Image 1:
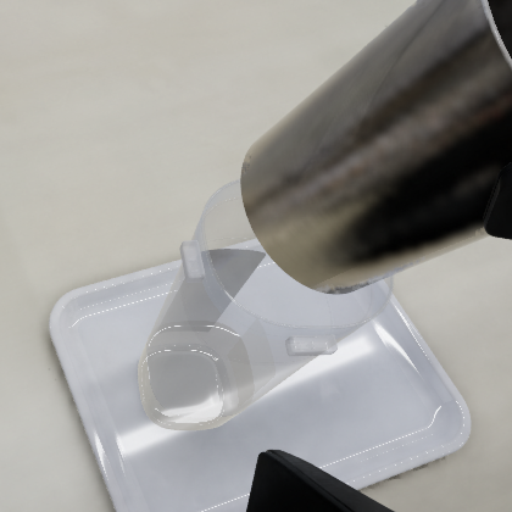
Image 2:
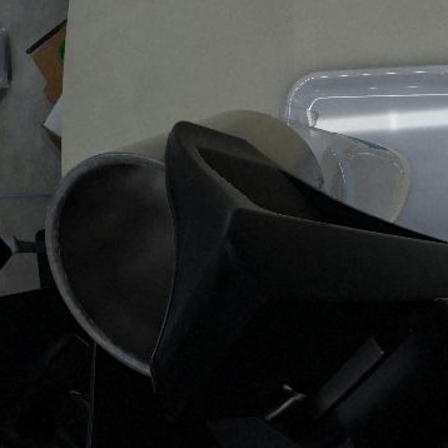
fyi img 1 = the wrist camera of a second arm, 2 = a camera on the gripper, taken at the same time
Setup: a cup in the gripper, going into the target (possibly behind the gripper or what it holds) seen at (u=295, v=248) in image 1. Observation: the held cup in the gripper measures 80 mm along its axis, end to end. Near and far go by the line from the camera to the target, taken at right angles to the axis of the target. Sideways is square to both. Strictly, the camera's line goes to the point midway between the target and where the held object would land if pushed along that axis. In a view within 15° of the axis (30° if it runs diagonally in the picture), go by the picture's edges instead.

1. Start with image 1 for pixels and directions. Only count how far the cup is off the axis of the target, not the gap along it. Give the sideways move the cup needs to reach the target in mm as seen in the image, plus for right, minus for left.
+3.5 mm
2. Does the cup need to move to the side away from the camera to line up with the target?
No
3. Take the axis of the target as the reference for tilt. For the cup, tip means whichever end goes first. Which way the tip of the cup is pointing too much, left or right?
It points too much to the left.
